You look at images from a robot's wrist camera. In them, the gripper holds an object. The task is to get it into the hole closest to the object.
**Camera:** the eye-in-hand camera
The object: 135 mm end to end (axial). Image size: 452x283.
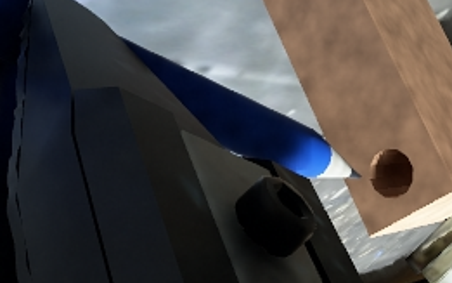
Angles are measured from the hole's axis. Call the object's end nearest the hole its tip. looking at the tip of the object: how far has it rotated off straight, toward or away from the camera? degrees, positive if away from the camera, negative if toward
-4°
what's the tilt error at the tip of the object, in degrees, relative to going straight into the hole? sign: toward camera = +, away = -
+4°
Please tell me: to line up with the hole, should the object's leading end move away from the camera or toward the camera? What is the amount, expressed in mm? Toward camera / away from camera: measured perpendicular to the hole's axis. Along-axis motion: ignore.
toward, 0.1 mm
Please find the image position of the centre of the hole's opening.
(391, 173)
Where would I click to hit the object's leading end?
(359, 177)
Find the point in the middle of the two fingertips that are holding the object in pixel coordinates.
(38, 19)
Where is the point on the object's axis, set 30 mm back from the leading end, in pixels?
(235, 122)
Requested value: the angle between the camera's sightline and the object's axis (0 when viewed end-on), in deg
37 degrees
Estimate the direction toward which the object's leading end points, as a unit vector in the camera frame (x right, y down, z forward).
[0.58, 0.30, 0.76]
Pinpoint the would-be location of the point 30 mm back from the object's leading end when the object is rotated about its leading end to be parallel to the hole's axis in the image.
(245, 188)
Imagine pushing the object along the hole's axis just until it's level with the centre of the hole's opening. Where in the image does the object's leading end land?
(390, 174)
